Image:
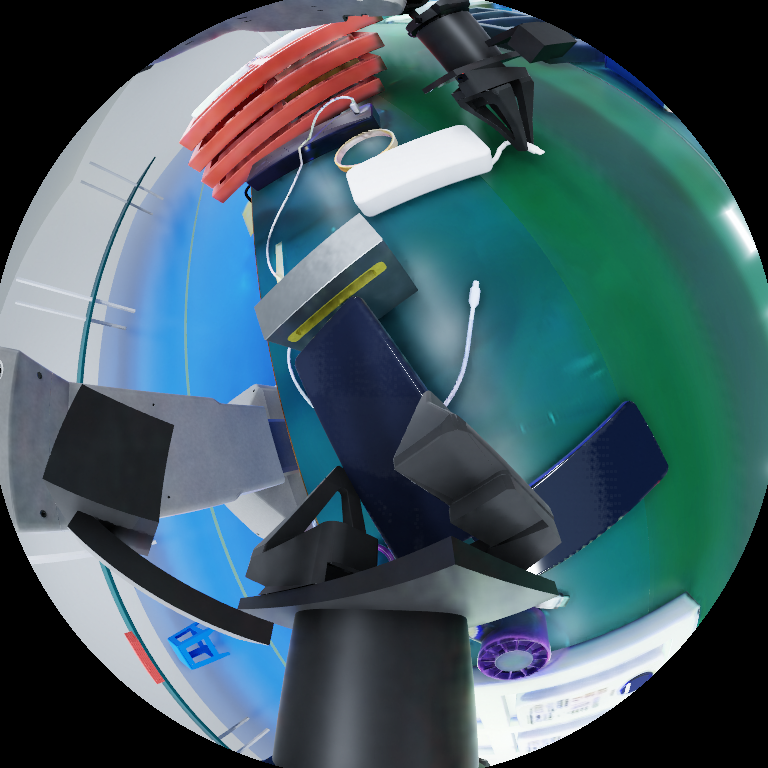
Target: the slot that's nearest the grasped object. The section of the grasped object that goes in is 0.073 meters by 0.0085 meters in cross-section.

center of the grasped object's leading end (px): (323, 329)
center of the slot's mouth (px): (334, 303)
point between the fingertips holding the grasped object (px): (385, 440)
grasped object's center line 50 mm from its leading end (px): (354, 383)
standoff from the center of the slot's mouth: 10.0 mm
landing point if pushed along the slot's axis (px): (318, 319)
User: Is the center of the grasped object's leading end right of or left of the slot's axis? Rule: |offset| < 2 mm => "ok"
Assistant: left
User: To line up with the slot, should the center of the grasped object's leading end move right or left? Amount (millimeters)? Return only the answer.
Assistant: right, 15.2 mm
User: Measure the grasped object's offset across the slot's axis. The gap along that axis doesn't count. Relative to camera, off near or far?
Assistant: Far
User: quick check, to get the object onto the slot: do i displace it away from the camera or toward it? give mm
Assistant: toward the camera, 8.8 mm
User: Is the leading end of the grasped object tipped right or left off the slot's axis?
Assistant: left
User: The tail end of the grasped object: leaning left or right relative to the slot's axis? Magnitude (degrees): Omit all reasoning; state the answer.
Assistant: right, 2°
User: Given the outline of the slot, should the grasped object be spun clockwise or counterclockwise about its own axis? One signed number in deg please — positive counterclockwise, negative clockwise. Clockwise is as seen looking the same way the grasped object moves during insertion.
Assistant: -7
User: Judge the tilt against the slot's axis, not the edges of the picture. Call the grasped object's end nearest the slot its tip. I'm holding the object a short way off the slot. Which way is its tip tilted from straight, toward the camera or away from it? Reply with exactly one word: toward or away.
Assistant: away
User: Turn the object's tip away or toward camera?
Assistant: toward
